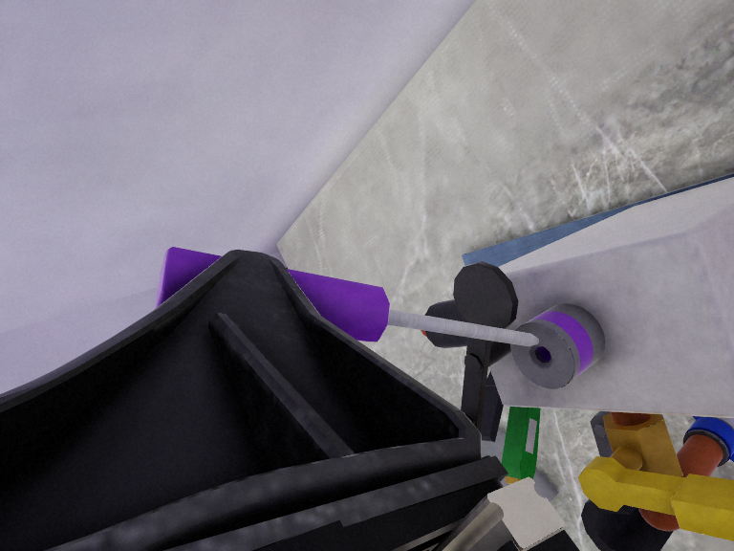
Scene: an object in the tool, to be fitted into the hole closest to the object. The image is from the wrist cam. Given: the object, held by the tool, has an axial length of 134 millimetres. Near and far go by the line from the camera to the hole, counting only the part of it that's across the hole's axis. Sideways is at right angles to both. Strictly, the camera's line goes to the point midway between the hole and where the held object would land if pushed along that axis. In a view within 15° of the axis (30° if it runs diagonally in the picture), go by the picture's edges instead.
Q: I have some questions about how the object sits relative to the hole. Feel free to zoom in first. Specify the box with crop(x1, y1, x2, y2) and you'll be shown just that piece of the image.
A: crop(480, 280, 610, 410)
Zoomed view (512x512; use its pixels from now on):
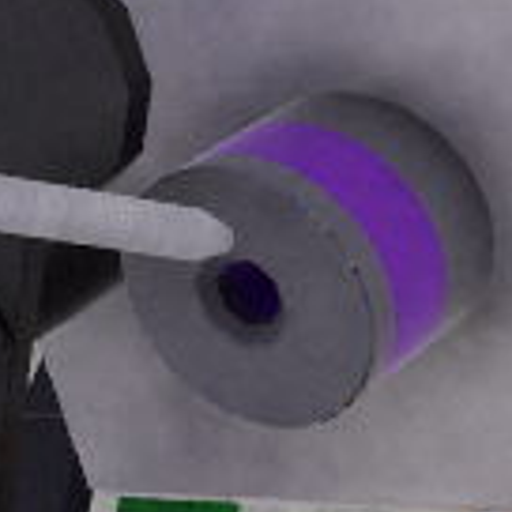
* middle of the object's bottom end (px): (224, 239)
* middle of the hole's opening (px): (240, 298)
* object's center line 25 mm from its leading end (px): (25, 207)
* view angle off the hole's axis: 41°
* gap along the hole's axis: 5.3 mm
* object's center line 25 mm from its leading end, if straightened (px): (66, 340)
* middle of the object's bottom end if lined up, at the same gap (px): (210, 319)
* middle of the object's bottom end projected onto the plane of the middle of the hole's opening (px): (254, 220)
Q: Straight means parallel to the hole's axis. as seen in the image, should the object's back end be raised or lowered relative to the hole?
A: it should be lowered.
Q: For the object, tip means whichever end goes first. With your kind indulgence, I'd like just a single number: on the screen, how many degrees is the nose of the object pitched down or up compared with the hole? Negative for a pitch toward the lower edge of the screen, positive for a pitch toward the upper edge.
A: -28°
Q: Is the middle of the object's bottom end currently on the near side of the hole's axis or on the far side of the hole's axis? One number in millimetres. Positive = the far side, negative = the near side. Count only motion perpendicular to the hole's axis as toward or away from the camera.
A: -7.6
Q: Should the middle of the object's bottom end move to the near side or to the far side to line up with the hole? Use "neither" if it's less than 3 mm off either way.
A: far side
